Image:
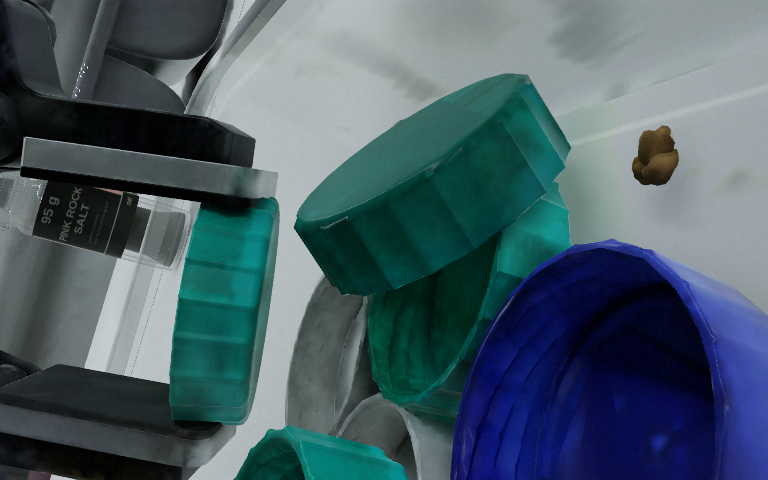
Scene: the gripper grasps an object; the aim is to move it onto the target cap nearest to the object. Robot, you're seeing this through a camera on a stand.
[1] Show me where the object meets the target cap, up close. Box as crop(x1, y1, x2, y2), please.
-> crop(90, 70, 500, 480)
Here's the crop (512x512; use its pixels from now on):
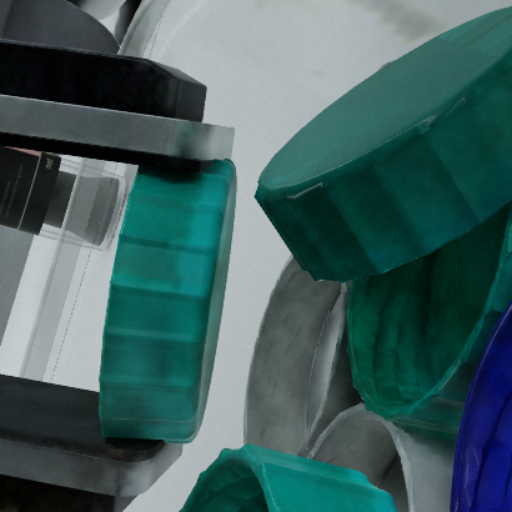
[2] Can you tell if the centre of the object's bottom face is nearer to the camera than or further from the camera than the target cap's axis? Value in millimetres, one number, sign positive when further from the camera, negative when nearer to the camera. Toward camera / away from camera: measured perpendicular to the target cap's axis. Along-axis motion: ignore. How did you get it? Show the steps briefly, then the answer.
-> Leading end at (218, 300), target cap at (289, 353)
Gap along the axis ≈ 14.9 mm
Pushed straight on, it lands at (315, 324)
Its miss has a component of 18.3 px nearer to the camera
Scale that way ≈ 2.17 px/mm
Offset = 18.3 / 2.17 = 8.4 mm
Answer: -8.4
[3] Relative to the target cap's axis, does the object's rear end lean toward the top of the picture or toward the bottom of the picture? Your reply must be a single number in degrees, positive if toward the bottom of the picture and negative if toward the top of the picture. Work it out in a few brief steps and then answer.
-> Leading end at (218, 300)
10 mm back along its center line: (147, 290)
If it were straight, that would be at (149, 282)
The difference has a component of 8.2 px toward the bottom of the picture
At about 7.29 px/mm, that's 8.2 / 7.29 = 1.1 mm
Its rear end leans asin(1.1 / 10) = 6° that way, so its leading end points toward the top of the picture
Answer: 6
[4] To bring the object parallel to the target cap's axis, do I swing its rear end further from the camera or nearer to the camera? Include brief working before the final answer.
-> If it were straight, the object would be seen about 76° from end-on
It's seen about 93° from end-on
Its rear end leans 93 - 76 = 17° further from the camera, so its leading end points nearer to the camera
Answer: Nearer
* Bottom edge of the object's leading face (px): (197, 444)
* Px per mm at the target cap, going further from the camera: 2.1
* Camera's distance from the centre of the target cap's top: 15.0 cm
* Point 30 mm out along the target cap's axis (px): (94, 307)
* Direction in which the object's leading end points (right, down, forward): [0.99, 0.14, 0.09]
